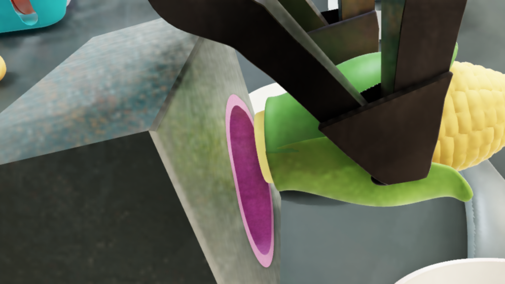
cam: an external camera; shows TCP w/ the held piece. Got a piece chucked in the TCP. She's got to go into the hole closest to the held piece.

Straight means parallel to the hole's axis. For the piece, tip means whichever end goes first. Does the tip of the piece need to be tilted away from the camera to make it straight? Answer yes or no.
yes

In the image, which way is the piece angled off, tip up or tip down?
Tip up

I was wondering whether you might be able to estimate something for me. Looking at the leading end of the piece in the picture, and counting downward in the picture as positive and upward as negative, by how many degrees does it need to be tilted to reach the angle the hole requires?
+3°

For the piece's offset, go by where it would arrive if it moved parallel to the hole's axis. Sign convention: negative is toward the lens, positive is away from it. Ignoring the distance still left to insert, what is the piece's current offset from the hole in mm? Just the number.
5.5

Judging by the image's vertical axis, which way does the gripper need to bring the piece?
Down

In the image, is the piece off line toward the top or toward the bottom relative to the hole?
Toward the top
